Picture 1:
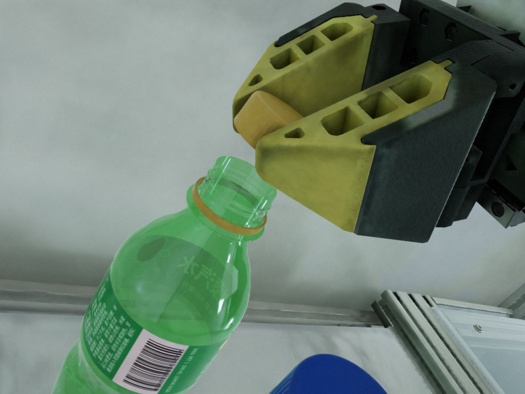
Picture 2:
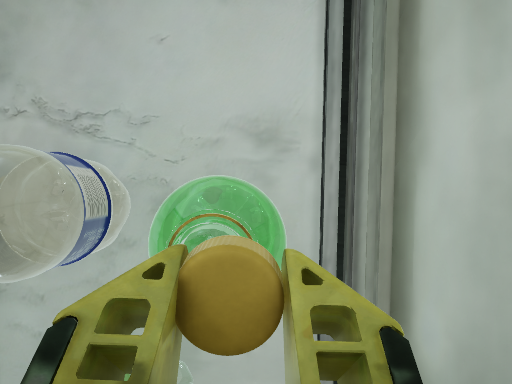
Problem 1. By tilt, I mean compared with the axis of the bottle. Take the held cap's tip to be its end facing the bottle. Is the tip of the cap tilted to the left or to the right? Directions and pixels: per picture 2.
The tip is tilted to the right.

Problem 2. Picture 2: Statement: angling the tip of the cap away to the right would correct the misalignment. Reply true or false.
false

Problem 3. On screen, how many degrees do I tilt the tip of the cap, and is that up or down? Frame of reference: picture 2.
5°, down

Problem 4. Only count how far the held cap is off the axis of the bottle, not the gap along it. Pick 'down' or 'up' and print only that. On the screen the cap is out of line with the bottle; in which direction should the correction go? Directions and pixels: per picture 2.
up

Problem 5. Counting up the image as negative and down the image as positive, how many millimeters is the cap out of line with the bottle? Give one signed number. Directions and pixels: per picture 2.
+4.9 mm

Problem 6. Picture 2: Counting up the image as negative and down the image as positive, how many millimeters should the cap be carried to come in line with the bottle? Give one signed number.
-4.9 mm

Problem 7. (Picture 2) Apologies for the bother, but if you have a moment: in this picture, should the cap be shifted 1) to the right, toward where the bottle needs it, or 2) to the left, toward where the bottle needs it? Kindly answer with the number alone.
2

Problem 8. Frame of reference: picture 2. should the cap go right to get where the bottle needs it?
no

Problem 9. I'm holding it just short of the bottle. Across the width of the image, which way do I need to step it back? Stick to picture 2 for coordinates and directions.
To the left.
